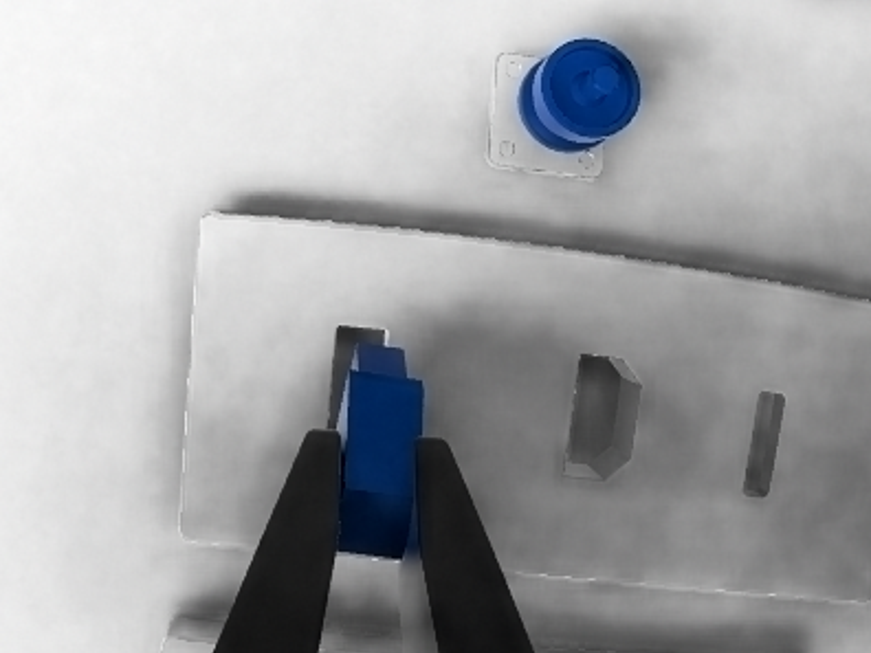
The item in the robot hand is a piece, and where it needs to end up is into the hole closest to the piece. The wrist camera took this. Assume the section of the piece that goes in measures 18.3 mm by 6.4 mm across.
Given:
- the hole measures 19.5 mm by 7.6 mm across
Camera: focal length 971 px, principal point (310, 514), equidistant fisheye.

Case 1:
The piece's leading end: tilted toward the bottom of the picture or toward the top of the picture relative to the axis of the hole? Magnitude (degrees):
25° up
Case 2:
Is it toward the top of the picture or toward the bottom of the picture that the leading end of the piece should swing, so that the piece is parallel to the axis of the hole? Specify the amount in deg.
25° down
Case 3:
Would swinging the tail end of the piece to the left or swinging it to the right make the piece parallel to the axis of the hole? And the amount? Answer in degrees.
1° left
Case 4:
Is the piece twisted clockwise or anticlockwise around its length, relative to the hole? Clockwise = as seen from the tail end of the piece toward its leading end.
Clockwise
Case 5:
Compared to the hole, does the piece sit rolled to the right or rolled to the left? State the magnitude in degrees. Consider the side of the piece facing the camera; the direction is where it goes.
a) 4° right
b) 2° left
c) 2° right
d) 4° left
a
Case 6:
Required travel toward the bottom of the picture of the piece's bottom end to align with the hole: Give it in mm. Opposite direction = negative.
0.0
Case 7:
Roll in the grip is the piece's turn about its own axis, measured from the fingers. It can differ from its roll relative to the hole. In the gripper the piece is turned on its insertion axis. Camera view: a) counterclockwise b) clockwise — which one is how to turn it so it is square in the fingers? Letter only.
a
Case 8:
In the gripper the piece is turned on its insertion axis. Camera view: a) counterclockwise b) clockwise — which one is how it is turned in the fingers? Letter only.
b
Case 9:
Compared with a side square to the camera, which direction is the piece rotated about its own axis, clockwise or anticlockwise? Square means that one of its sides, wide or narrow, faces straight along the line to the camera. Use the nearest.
Clockwise
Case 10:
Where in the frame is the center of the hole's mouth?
(356, 393)
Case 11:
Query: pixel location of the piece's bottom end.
(367, 401)
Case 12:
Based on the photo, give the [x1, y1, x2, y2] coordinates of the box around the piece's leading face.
[333, 341, 404, 457]
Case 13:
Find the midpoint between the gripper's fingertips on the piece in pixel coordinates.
(365, 450)
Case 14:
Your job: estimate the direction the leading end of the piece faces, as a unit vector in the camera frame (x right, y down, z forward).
[0.02, -0.64, 0.77]
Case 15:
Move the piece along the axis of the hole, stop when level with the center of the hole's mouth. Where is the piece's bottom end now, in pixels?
(366, 394)
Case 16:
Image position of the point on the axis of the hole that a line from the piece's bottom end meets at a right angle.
(356, 401)
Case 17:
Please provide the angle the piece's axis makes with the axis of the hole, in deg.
25
